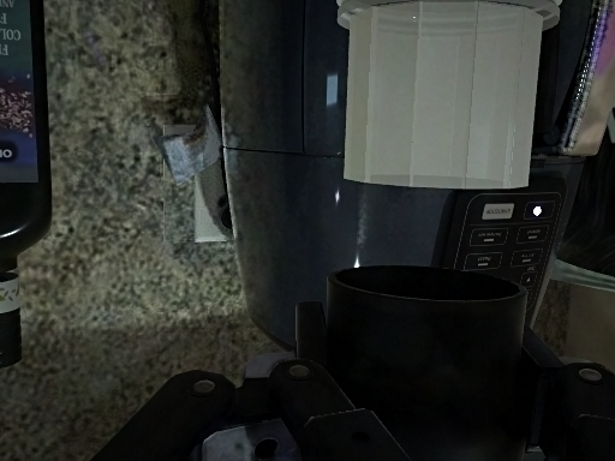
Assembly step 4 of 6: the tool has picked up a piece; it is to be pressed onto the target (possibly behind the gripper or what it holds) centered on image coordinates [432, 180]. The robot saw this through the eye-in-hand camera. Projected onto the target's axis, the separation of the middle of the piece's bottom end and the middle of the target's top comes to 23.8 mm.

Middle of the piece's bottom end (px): x=424, y=279
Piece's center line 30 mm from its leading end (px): x=418, y=400
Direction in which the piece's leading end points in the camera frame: [0.03, -0.99, -0.11]

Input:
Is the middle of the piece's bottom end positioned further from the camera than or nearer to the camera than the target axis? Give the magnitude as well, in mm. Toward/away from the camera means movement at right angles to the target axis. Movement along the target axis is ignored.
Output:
Can't tell exactly from this view: somewhere between 2.0 mm nearer and 15.0 mm further. A closer look or another angle would help.

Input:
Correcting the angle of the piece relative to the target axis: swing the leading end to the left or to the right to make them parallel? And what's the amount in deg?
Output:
0°

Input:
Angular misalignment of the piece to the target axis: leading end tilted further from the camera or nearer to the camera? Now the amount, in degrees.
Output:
Further, 3°

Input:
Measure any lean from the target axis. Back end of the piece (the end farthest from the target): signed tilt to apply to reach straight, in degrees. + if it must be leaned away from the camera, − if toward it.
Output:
3°
